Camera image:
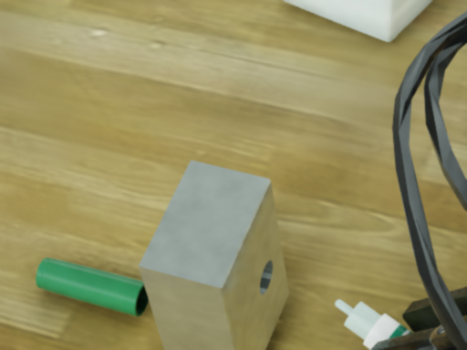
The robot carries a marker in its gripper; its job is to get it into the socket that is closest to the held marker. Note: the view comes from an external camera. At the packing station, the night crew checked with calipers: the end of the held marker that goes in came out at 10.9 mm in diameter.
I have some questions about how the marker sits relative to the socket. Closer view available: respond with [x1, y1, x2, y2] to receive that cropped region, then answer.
[210, 160, 400, 350]
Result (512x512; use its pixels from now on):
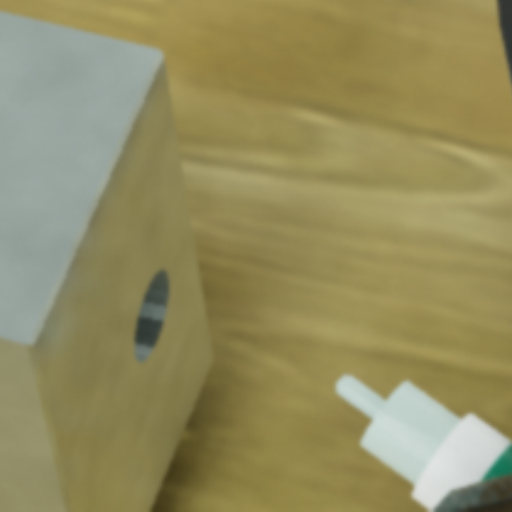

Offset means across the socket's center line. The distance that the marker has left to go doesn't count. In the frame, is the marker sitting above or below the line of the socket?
Below

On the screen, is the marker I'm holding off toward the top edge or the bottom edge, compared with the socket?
bottom

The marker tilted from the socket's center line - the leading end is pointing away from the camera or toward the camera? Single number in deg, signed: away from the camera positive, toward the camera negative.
-3

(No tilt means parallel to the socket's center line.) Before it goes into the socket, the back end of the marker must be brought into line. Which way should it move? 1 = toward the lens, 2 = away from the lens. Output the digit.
1

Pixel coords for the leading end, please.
(338, 380)

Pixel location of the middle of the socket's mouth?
(151, 316)

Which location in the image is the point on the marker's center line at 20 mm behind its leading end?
(455, 464)

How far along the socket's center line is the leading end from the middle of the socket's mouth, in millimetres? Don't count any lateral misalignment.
28 mm

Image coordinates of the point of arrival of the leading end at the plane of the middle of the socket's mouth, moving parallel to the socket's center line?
(149, 330)

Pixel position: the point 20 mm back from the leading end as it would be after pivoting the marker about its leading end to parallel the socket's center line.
(475, 416)
